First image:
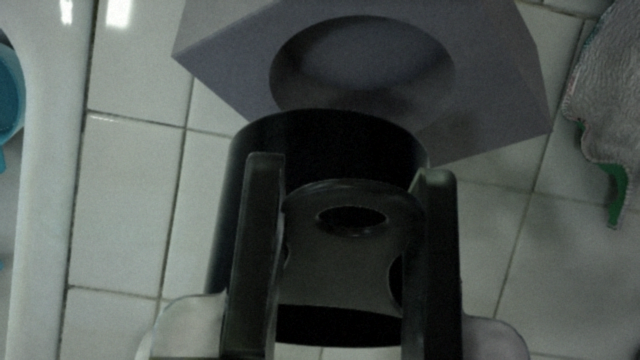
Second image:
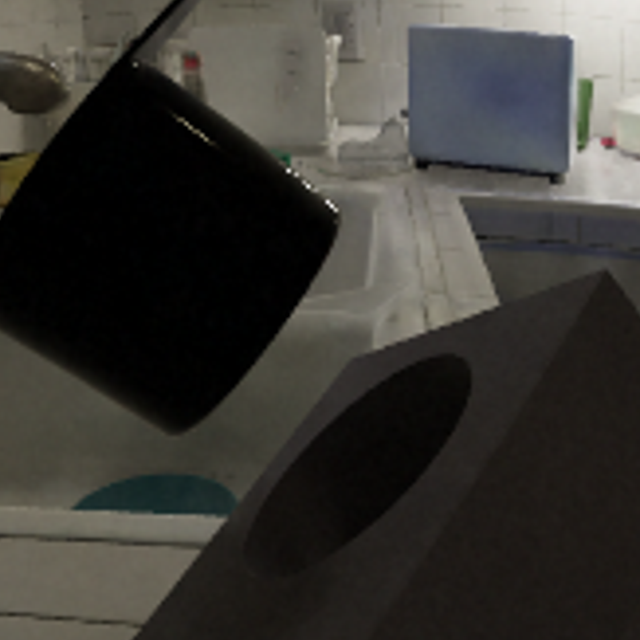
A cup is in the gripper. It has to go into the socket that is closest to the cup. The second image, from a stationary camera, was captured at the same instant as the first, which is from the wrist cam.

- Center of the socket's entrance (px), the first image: (361, 87)
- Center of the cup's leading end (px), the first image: (328, 155)
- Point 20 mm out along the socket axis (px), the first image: (360, 127)
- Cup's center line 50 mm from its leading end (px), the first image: (319, 294)
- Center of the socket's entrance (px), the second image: (352, 462)
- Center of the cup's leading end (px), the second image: (258, 324)
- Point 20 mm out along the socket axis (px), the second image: (296, 405)
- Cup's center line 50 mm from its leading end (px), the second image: (88, 206)
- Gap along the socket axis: 38.2 mm
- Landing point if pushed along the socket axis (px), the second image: (363, 432)
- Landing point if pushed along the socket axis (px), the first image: (333, 76)
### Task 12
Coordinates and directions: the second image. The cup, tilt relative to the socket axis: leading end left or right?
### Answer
Right
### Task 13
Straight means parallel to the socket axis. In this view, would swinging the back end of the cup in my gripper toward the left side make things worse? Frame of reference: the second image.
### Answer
Yes
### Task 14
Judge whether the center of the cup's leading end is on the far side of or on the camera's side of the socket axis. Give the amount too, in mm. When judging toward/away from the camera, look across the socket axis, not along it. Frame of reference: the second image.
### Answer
Far side, 10.4 mm
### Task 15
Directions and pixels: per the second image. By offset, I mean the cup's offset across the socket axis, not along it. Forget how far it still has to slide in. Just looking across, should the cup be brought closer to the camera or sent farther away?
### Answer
closer
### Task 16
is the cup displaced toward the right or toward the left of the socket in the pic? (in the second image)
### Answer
toward the right
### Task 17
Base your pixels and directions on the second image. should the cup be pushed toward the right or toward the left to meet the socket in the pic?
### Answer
toward the left
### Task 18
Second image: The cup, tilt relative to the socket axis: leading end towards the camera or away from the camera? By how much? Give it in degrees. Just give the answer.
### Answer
Towards, 1°
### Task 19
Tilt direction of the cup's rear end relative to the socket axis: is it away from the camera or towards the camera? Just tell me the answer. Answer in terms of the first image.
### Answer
Away
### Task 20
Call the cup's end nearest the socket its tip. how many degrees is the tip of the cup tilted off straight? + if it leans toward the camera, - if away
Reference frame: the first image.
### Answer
+9°
